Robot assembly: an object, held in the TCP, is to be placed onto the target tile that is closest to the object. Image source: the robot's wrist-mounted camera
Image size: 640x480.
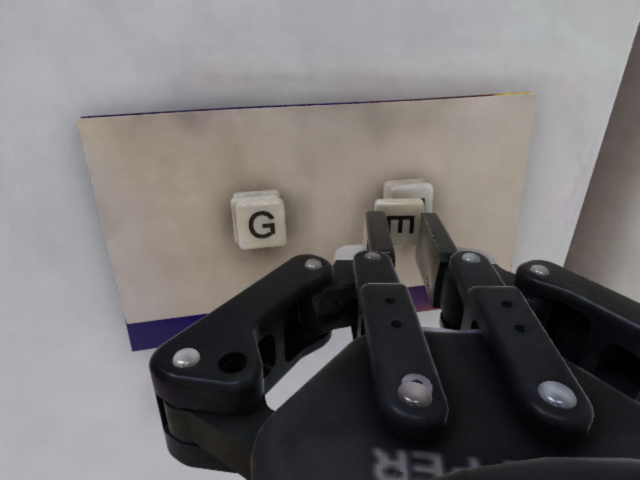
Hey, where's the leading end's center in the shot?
(397, 220)
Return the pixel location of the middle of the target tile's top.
(412, 207)
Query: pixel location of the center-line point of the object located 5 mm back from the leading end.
(399, 225)
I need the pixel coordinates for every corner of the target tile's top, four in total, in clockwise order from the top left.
(391, 188), (434, 184), (431, 226), (390, 230)
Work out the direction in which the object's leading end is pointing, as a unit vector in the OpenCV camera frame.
[0.04, -0.44, 0.90]
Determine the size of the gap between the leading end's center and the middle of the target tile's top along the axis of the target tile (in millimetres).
10
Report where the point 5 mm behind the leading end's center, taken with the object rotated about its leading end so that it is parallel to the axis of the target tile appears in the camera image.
(402, 223)
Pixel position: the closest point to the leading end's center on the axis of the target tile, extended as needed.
(421, 214)
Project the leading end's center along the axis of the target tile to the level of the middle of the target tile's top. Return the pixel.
(389, 213)
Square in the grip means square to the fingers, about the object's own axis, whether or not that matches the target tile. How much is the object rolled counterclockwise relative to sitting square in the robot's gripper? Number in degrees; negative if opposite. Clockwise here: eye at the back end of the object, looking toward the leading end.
2
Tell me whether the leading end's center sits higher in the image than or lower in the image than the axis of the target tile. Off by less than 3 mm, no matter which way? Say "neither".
neither
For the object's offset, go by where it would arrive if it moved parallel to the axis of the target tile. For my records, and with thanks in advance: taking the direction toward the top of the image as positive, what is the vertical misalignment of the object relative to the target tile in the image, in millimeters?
-2 mm
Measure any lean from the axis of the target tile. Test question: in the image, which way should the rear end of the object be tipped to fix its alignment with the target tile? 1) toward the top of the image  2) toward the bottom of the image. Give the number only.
1
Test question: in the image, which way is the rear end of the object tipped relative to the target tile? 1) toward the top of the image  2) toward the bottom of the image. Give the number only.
2
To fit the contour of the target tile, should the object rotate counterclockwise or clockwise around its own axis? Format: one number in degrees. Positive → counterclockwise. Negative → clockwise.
0
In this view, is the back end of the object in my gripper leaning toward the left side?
Yes
